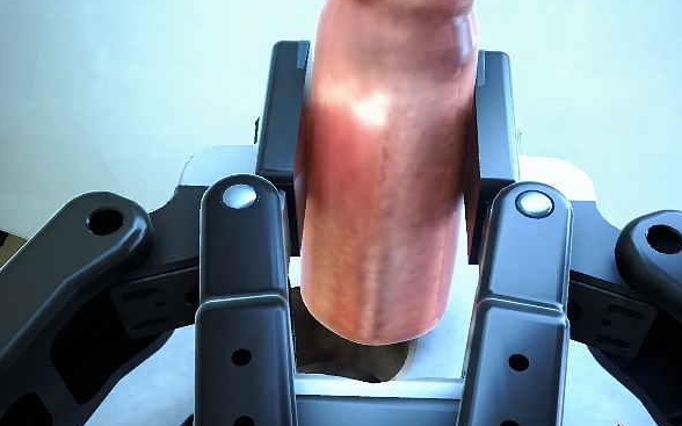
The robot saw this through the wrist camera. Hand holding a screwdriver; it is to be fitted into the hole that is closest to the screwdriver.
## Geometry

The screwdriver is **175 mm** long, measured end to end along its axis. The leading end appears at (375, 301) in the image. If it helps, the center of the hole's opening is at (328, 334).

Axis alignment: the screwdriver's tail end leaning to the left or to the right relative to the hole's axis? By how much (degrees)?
1° right

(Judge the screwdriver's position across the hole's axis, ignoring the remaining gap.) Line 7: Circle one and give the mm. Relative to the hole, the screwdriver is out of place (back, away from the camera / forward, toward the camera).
Back, away from the camera, 6 mm

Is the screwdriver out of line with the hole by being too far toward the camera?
No
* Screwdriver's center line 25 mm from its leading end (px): (383, 207)
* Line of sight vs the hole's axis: 46°
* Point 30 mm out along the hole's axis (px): (330, 222)
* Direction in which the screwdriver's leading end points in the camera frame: [-0.06, 0.82, 0.58]
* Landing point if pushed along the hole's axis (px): (374, 317)
